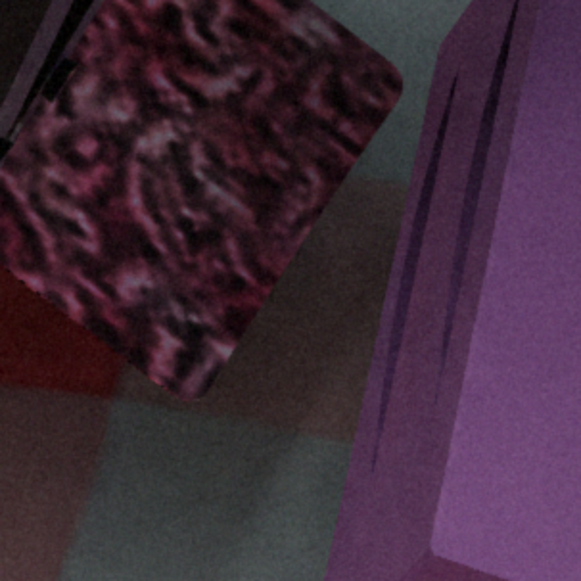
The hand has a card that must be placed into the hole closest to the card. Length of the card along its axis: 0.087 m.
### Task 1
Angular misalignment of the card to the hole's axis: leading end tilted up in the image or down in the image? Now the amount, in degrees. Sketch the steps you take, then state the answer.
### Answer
Leading end at [301, 246]
30 mm back along its center line: [99, 91]
If it were straight, that would be at [63, 160]
The difference has a component of 76.8 px up in the image
At about 8.55 px/mm, that's 76.8 / 8.55 = 9.0 mm
Its tail end leans asin(9.0 / 30) = 17° that way, so its leading end points down in the image
=> down, 17 degrees
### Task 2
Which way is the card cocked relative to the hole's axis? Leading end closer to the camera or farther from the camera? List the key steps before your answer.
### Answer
If it were straight, the card would be seen about 79° from end-on
It's seen about 84° from end-on
Its tail end leans 84 - 79 = 5° farther from the camera, so its leading end points closer to the camera
=> closer
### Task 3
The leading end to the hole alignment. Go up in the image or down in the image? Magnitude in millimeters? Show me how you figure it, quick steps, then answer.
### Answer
Leading end at [301, 246], hole at [407, 279]
Gap along the axis ≈ 13.4 mm
Pushed straight in, it lands at [405, 283]
Its miss has a component of 3.8 px down in the image
Scale that way ≈ 8.42 px/mm
Offset = 3.8 / 8.42 = 0.5 mm
=> up, 0.5 mm
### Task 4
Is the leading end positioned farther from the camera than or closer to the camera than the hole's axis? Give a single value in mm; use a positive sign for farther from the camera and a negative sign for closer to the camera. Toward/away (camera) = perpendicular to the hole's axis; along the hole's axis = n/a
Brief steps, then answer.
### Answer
Leading end at [301, 246], hole at [407, 279]
Gap along the axis ≈ 13.4 mm
Pushed straight in, it lands at [405, 283]
Its miss has a component of 0.5 px farther from the camera
Scale that way ≈ 1.78 px/mm
Offset = 0.5 / 1.78 = 0.3 mm
=> 0.3
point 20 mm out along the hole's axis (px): [251, 223]
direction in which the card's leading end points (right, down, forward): [0.79, 0.60, 0.13]
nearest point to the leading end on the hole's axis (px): [303, 242]
